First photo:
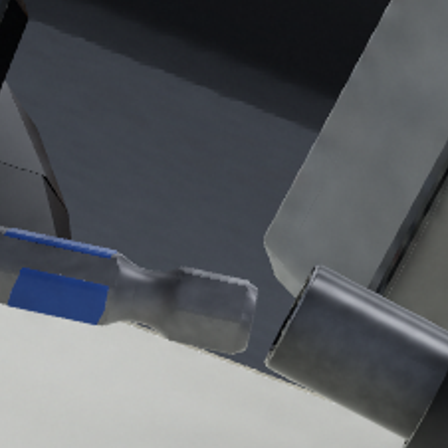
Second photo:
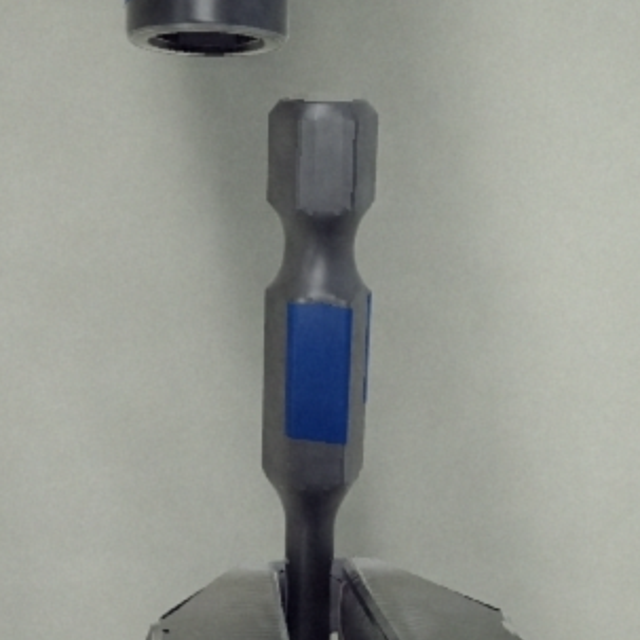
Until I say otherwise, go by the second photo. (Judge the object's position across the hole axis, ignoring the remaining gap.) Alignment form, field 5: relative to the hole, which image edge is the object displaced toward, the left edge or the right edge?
Right edge
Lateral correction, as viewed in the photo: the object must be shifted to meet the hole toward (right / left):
Left
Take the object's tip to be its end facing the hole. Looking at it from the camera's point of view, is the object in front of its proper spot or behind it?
behind
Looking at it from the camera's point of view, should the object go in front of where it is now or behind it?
front
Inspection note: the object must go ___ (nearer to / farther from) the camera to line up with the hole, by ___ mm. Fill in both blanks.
Nearer to, 1.6 mm
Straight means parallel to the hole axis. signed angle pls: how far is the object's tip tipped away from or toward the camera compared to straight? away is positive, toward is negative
-15°
